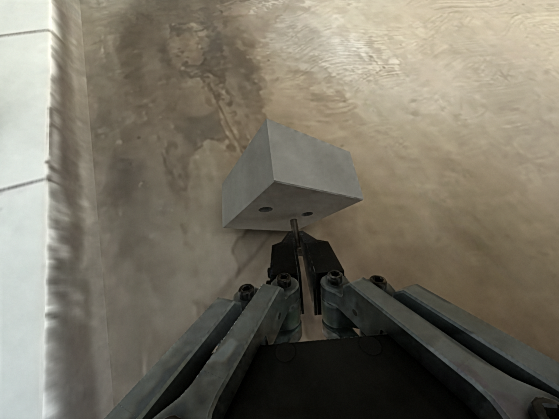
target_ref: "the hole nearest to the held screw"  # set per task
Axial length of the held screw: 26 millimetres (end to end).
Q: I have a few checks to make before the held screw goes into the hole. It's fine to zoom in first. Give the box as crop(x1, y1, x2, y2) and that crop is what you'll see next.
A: crop(240, 180, 340, 280)
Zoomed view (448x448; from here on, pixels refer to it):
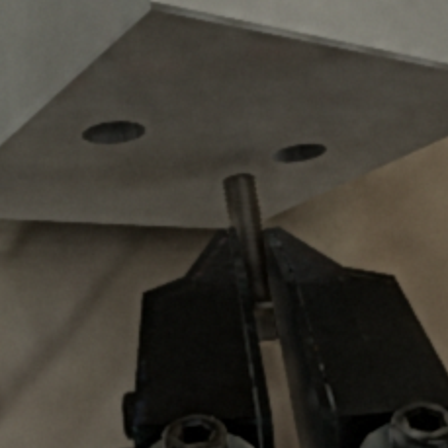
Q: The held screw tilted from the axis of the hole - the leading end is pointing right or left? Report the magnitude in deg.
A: 0°
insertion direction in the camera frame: [-0.12, -0.93, 0.35]
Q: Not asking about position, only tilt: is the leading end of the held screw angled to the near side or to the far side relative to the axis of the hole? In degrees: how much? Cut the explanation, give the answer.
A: near side, 1°
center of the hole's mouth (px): [298, 153]
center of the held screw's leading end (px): [239, 177]
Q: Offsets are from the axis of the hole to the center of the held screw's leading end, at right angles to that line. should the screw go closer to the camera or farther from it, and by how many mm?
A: farther from the camera, 3 mm
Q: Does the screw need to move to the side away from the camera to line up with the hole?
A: Yes
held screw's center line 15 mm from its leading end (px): [252, 269]
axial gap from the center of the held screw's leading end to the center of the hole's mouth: 3 mm
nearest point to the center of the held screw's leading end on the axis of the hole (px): [302, 172]
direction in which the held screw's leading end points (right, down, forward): [-0.12, -0.93, 0.34]
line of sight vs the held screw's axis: 74°
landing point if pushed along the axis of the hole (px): [236, 158]
